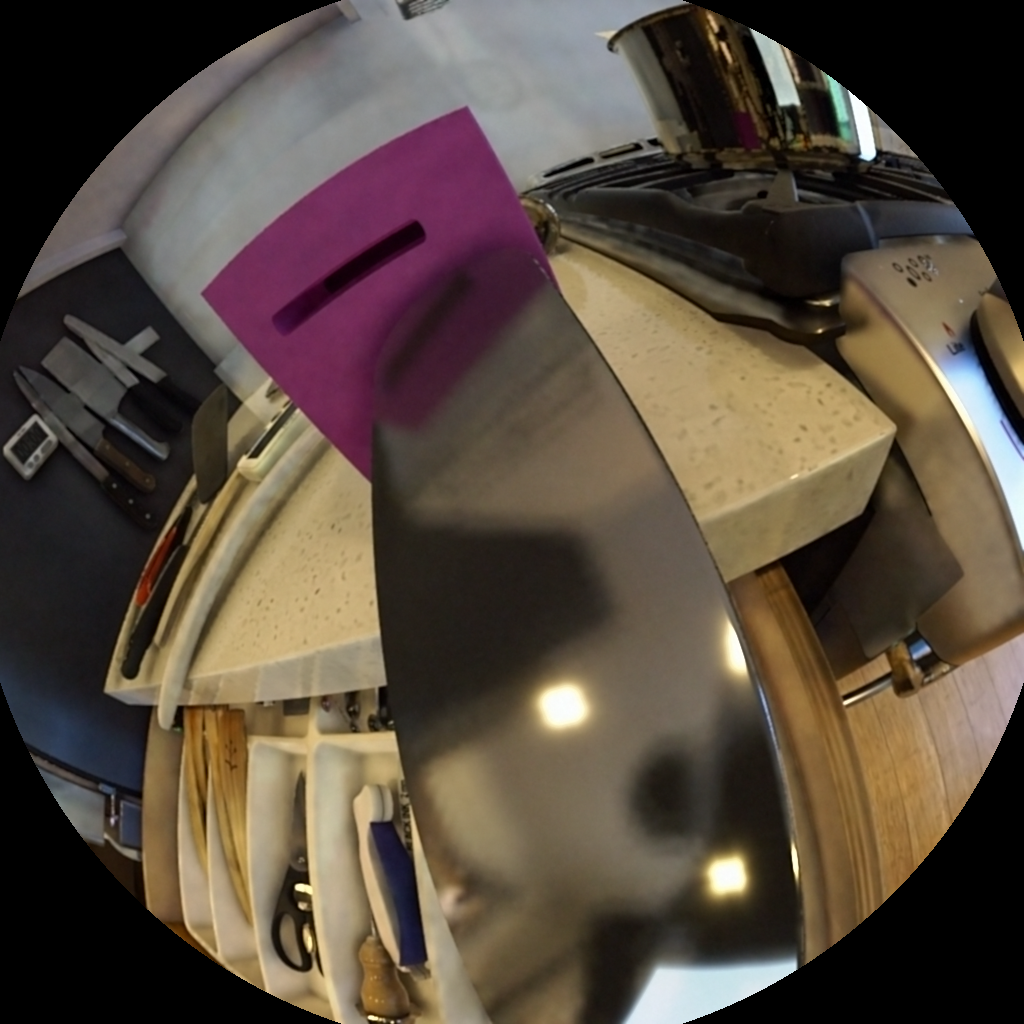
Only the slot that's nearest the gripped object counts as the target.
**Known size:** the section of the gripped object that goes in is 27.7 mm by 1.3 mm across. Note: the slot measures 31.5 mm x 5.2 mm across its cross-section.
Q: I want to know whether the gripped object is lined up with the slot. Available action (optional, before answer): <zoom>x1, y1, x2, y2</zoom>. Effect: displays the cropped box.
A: <zoom>170, 50, 790, 670</zoom>
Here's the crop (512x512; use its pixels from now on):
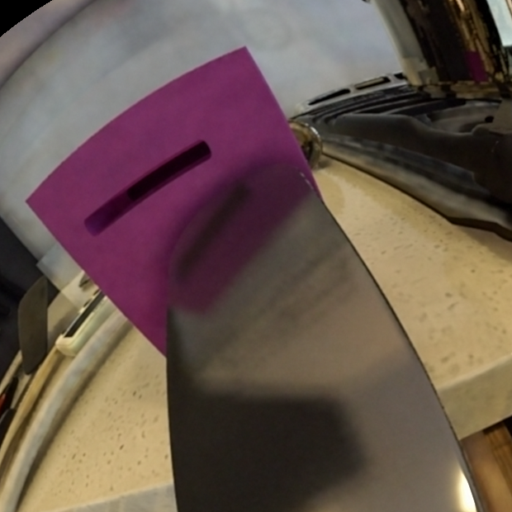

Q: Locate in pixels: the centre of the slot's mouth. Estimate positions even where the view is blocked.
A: (142, 188)

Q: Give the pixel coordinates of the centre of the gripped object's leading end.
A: (223, 191)

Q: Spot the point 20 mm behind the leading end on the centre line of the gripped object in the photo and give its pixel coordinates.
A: (234, 248)

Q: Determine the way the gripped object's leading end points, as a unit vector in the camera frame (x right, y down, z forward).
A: [-0.21, -0.85, 0.48]

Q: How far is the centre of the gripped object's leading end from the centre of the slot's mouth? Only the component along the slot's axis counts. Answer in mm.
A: Can't tell exactly from nearly end-on: probably 0 to 9 mm. A look from the side would settle it.

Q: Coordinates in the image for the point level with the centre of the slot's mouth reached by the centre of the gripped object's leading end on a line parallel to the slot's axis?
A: (222, 186)

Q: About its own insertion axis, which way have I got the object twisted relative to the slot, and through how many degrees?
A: Counterclockwise, through 11 degrees.

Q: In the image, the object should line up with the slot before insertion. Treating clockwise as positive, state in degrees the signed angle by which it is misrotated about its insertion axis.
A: -11°

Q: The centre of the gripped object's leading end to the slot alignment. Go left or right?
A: left

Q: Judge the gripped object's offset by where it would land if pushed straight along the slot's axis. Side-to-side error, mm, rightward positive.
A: 16.6 mm

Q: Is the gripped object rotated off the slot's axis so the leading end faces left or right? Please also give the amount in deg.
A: 1° left

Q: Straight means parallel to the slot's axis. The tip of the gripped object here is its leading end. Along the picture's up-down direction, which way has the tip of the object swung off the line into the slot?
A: Upward

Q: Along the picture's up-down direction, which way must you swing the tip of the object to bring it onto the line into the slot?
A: Downward

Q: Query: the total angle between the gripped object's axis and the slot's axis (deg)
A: 15
